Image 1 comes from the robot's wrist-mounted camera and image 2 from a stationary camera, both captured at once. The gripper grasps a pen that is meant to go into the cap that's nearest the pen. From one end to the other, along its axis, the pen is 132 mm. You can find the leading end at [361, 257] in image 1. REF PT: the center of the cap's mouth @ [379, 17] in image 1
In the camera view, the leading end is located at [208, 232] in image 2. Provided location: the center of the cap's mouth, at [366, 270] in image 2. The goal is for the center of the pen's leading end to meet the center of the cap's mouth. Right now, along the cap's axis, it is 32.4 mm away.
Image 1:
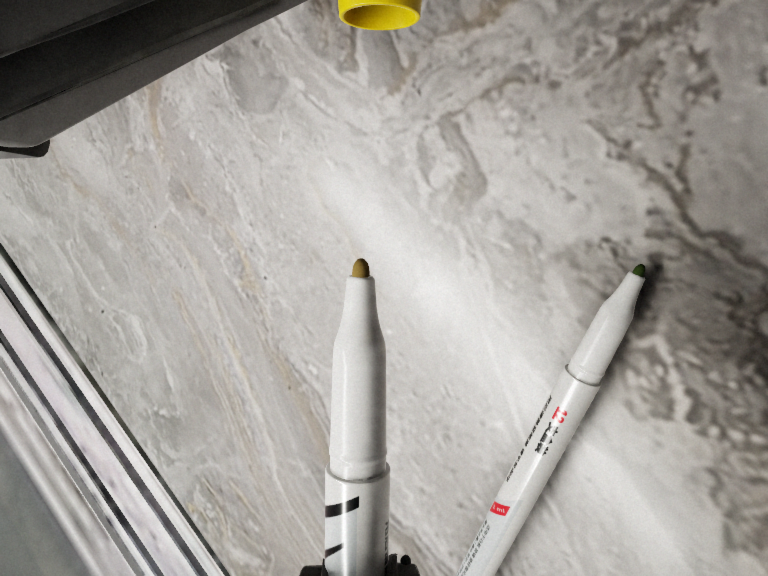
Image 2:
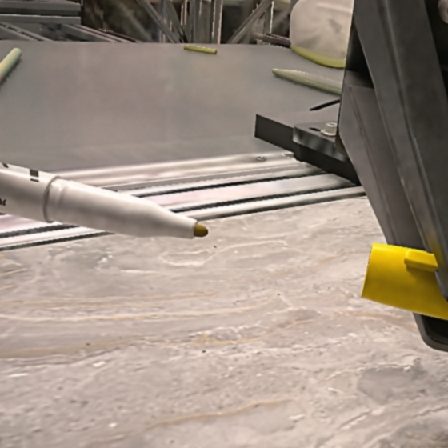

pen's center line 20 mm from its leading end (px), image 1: [359, 390]
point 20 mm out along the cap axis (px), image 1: [378, 170]
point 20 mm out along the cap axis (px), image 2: [265, 248]
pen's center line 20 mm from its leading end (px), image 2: [112, 212]
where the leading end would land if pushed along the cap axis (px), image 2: [367, 267]
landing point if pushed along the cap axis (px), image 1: [362, 23]

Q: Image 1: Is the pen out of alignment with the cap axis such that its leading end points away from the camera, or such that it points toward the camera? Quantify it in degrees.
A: toward, 1°

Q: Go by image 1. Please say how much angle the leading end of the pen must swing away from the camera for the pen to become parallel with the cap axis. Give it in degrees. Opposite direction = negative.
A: 1

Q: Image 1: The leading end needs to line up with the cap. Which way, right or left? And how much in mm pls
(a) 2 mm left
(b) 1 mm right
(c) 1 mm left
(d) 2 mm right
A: d

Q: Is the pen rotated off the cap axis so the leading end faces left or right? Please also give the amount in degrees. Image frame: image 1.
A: right, 1°
